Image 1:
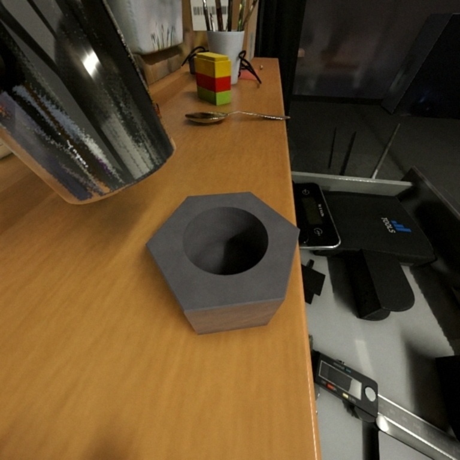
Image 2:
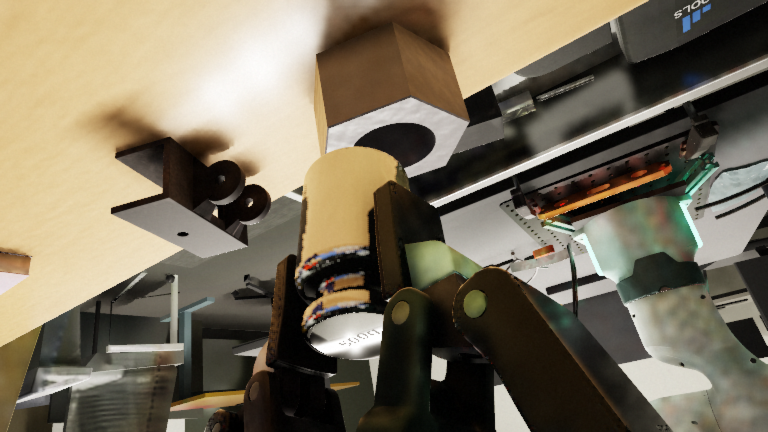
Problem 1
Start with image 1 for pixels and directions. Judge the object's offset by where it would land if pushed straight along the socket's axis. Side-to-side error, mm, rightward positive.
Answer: -30.4 mm
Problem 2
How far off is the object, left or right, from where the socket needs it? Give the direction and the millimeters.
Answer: 30.4 mm left
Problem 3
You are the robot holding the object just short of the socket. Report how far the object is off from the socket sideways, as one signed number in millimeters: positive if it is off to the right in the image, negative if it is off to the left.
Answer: -30.4 mm
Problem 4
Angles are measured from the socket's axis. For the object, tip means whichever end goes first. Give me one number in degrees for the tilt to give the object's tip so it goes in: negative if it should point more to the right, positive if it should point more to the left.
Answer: +14.1°
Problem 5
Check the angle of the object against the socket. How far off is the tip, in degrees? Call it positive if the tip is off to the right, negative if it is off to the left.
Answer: +14.1°
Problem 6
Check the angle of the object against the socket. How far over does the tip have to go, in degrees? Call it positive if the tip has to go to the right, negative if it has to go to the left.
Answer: -14.1°
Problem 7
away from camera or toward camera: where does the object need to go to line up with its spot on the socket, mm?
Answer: toward camera, 14.5 mm
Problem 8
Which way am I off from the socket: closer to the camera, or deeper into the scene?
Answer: Deeper into the scene.
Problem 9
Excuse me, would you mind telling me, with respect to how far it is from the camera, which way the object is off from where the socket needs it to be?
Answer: Too far from the camera
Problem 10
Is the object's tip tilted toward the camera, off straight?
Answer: Yes.
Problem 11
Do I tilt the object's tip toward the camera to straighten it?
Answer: No.
